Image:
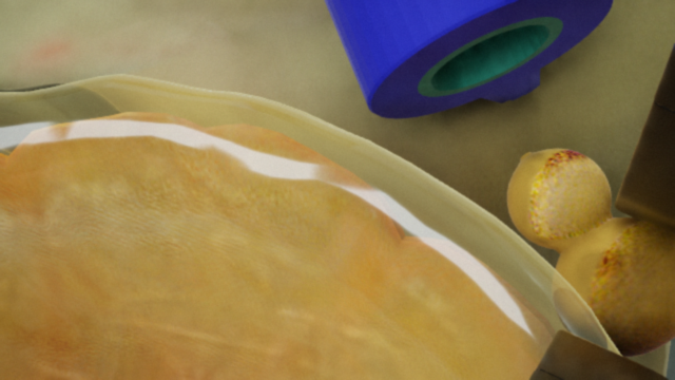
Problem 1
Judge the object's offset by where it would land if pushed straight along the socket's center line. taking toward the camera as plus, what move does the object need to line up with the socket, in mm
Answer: -3.0 mm

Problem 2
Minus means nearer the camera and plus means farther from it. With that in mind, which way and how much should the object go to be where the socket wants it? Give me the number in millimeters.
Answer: +3.0 mm

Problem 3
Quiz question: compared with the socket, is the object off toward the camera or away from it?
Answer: Toward it

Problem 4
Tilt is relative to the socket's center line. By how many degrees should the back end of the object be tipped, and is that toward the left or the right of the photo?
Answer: 12°, toward the left.

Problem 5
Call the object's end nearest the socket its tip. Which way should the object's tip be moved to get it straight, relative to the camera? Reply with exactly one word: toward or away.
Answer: toward

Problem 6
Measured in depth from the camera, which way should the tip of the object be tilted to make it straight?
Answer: Toward the camera

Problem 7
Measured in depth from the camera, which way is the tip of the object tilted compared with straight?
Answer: Away from the camera

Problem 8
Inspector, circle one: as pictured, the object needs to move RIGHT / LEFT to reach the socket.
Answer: Right

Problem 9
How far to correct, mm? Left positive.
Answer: -1.3 mm

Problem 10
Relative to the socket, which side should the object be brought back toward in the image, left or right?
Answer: Right
